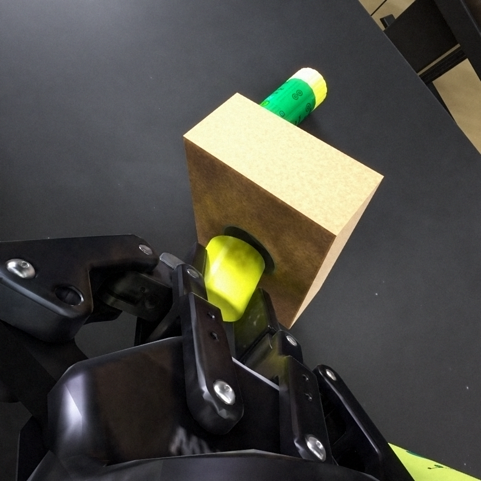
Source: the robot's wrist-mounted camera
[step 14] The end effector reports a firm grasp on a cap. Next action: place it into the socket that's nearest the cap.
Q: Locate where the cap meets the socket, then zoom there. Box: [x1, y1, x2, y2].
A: [140, 180, 290, 330]
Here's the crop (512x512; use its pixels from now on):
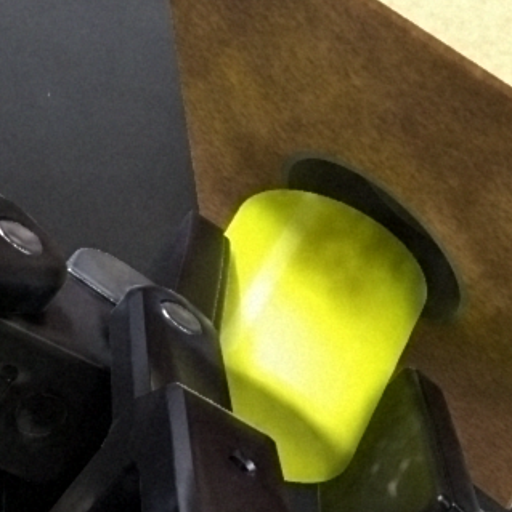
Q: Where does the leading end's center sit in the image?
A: (330, 259)
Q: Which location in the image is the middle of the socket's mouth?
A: (371, 241)
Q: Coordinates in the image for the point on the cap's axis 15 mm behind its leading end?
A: (287, 340)
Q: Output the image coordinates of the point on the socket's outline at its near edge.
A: (403, 207)
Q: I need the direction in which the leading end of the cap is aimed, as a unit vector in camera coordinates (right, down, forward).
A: [0.40, -0.74, 0.55]
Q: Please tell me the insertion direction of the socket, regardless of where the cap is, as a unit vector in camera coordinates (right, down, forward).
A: [0.63, -0.67, 0.40]
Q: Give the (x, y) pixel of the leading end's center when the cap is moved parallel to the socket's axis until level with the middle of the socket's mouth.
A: (349, 239)
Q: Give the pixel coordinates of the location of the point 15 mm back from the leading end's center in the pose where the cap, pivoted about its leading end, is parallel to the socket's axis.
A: (263, 331)
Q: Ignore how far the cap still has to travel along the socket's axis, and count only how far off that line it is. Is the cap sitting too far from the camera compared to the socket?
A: Yes
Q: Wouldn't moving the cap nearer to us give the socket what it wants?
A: Yes
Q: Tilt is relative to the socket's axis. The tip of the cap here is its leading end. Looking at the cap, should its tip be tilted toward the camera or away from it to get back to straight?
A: toward
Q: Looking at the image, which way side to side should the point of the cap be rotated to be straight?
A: Right
